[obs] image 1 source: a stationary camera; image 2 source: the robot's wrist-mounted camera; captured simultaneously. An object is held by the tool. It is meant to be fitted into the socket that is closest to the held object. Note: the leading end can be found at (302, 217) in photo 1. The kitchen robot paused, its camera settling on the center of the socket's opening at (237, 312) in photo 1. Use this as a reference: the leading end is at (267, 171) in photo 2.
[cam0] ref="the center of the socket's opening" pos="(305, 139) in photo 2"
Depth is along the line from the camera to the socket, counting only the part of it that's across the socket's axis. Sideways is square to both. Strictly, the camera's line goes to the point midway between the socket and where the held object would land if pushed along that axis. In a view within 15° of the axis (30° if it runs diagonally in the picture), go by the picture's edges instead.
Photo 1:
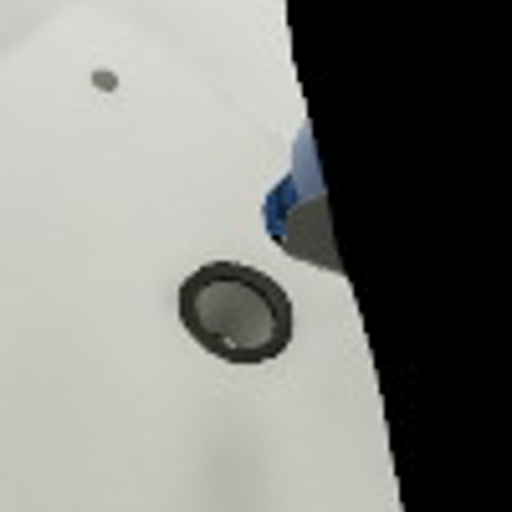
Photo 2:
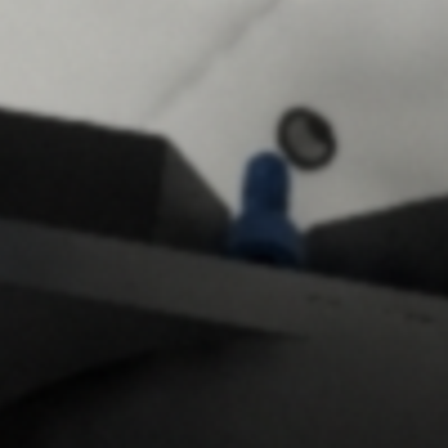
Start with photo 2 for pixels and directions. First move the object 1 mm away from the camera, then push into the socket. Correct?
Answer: Not yet. Tilt the object's tail end 24° up in the image and 12° away from the camera, pivoting on its leading end. Then make that move, and slide it straight in.
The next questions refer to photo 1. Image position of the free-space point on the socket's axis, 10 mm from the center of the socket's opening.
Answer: (271, 257)
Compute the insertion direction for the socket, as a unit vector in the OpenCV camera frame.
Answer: [-0.44, 0.43, 0.79]
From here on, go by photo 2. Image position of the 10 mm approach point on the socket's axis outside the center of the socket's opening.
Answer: (282, 156)
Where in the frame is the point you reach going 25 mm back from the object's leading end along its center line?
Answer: (262, 259)
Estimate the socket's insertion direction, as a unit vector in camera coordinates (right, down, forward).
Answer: [0.53, -0.20, 0.82]
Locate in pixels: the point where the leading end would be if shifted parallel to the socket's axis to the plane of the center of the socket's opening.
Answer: (308, 139)
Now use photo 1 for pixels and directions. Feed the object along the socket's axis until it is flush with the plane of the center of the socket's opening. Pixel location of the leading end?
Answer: (239, 317)
